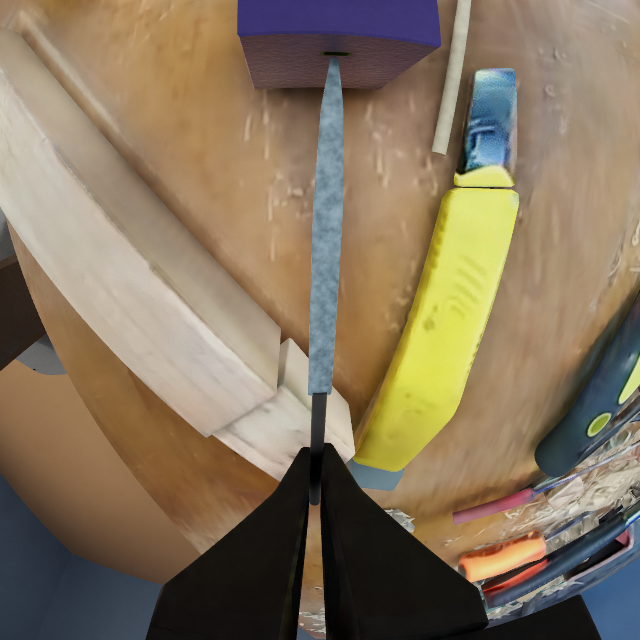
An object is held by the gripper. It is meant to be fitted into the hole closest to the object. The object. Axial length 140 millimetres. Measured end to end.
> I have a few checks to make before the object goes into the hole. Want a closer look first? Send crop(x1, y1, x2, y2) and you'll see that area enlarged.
crop(220, 0, 400, 180)
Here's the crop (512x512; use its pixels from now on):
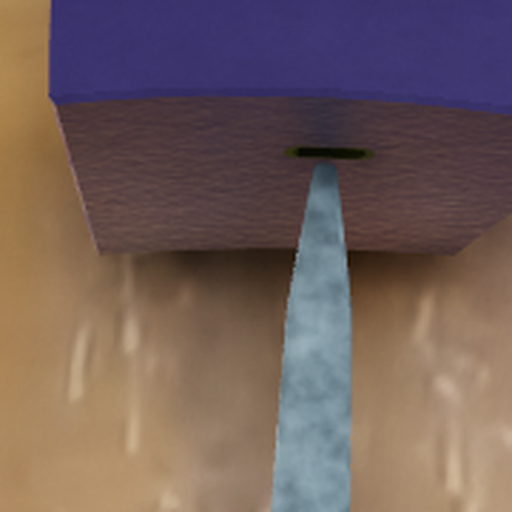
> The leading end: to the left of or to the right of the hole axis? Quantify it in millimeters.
0 mm
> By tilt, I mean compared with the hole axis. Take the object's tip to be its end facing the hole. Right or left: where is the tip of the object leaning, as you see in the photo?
right
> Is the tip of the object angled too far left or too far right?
Too far right
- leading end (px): (325, 166)
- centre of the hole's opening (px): (329, 153)
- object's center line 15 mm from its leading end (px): (318, 343)
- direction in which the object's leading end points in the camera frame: [0.04, -0.90, -0.43]
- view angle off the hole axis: 69.1°
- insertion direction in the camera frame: [-0.03, -0.90, -0.43]
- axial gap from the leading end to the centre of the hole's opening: 1 mm
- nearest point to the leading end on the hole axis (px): (329, 164)
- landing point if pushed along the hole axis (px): (324, 154)
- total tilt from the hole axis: 3.5°
